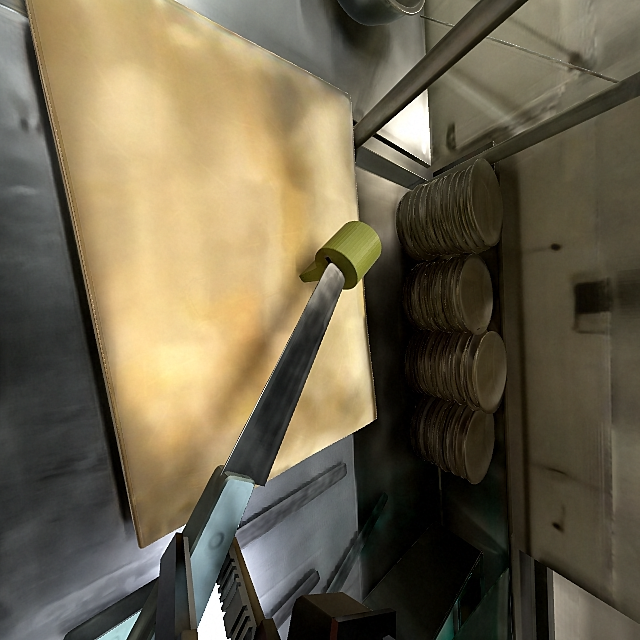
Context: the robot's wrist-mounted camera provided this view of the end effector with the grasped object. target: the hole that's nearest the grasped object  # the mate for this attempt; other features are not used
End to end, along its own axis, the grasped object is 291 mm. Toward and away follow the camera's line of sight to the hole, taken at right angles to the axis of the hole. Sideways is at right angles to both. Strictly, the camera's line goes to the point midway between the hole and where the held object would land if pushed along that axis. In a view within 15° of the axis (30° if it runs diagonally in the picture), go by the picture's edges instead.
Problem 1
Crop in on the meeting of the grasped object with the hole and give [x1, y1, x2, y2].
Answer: [240, 230, 380, 370]
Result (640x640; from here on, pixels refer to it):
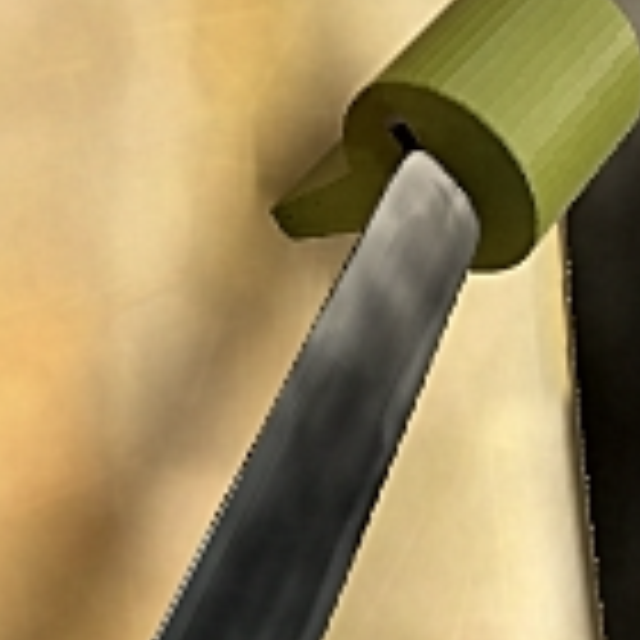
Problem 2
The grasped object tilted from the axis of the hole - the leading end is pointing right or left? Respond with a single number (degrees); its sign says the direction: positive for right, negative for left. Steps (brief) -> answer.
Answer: Leading end at [449, 179]
50 mm back along its center line: [356, 386]
If it were straight, that would be at [297, 351]
The difference has a component of 68.1 px right
At about 5.65 px/mm, that's 68.1 / 5.65 = 12.1 mm
Its rear end leans asin(12.1 / 50) = 14° that way, so its leading end points left
So: -14
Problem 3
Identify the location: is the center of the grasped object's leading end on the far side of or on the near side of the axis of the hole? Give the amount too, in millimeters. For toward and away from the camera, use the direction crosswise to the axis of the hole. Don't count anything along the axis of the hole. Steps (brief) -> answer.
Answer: Leading end at [449, 179], hole at [436, 184]
Gap along the axis ≈ 3.1 mm
Pushed straight in, it lands at [458, 170]
Its miss has a component of 25.5 px to the near side
Scale that way ≈ 3.08 px/mm
Offset = 25.5 / 3.08 = 8.3 mm
So: 8.3 mm to the near side
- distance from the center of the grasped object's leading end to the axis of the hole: 8.4 mm
